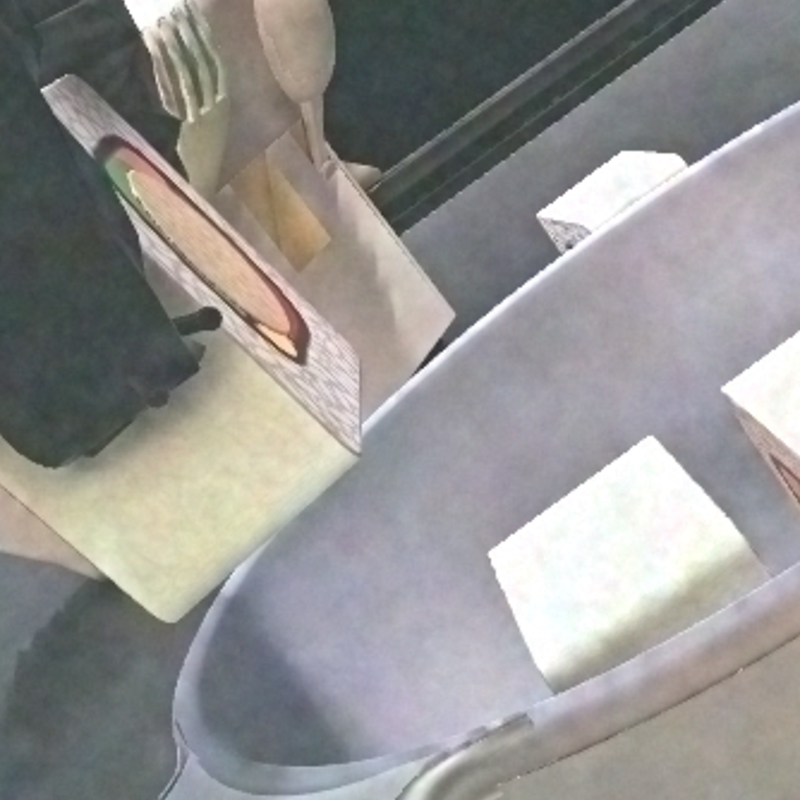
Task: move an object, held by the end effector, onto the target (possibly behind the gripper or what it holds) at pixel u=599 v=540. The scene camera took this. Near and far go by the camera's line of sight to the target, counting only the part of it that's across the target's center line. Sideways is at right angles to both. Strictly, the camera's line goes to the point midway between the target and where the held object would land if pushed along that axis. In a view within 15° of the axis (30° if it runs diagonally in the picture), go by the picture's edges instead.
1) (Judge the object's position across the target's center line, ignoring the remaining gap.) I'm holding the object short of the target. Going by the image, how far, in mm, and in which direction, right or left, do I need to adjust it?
8 mm, right
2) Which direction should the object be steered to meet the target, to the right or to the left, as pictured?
It should be steered to the right.
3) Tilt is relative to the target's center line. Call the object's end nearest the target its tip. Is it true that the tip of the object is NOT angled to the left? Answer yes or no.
yes
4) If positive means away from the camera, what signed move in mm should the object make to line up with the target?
-5 mm
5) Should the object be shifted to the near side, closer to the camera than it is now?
Yes
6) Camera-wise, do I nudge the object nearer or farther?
nearer
